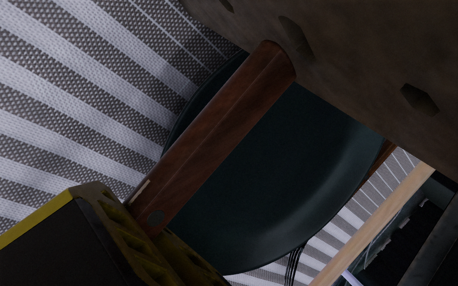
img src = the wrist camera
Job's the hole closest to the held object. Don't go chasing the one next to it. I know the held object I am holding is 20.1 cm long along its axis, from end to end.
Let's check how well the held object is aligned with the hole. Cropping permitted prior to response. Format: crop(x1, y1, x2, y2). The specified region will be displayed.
crop(140, 0, 340, 200)
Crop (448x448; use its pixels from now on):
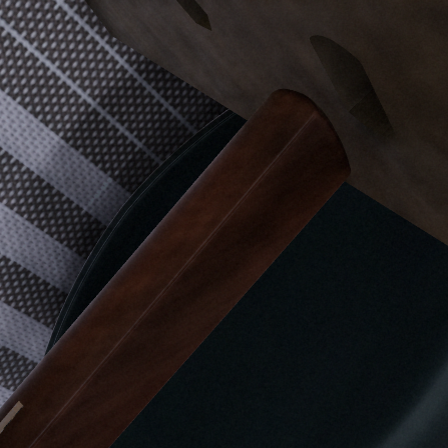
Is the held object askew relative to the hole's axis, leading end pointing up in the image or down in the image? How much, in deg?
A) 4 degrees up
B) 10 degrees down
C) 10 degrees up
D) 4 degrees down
A
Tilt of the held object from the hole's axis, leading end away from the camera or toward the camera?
Away
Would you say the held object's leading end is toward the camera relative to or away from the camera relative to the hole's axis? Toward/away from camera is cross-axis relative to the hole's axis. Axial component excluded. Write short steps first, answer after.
Leading end at (322, 121), hole at (353, 87)
Gap along the axis ≈ 3.7 mm
Pushed straight in, it lands at (341, 102)
Its miss has a component of 18.6 px away from the camera
Scale that way ≈ 2.36 px/mm
Offset = 18.6 / 2.36 = 7.9 mm
=> Away
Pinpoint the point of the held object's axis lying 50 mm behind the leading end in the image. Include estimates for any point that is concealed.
(85, 396)
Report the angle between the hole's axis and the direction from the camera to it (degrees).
72 degrees
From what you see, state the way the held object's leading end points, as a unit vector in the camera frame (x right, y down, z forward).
[0.64, -0.76, 0.11]
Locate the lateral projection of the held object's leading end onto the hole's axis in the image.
(332, 107)
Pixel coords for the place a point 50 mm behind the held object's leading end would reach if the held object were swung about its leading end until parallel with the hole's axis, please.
(65, 373)
